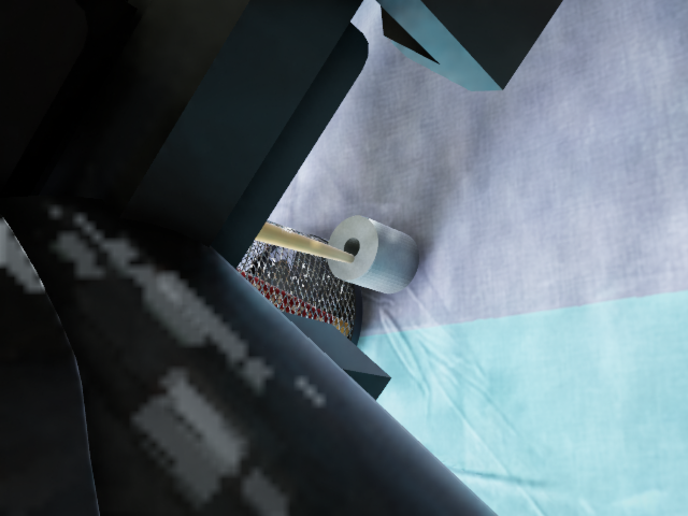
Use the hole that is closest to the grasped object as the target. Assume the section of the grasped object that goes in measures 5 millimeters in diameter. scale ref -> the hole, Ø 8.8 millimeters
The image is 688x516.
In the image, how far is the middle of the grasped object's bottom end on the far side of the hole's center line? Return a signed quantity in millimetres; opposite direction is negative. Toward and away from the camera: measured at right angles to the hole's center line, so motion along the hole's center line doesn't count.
-6.2
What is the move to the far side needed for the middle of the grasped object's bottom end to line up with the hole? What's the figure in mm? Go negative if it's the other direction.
6.2
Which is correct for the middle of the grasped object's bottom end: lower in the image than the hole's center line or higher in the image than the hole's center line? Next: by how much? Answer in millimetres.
4.5 mm lower
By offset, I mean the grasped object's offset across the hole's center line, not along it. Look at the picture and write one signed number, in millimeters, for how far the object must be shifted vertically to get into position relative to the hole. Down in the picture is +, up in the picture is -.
-4.5 mm
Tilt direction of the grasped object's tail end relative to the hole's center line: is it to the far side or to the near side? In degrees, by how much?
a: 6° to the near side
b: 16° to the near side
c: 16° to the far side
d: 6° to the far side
b
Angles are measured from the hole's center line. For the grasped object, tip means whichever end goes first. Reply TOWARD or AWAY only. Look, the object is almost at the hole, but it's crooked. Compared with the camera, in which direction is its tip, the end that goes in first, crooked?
AWAY
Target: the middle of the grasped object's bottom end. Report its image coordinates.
(351, 259)
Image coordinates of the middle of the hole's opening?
(351, 247)
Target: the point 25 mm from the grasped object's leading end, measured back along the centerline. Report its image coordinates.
(323, 250)
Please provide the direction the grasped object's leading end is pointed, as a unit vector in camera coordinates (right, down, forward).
[0.43, 0.13, 0.89]
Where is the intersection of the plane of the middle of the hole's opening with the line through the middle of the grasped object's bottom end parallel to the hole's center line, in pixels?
(358, 261)
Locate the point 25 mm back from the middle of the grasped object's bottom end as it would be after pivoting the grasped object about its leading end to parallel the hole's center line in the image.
(310, 245)
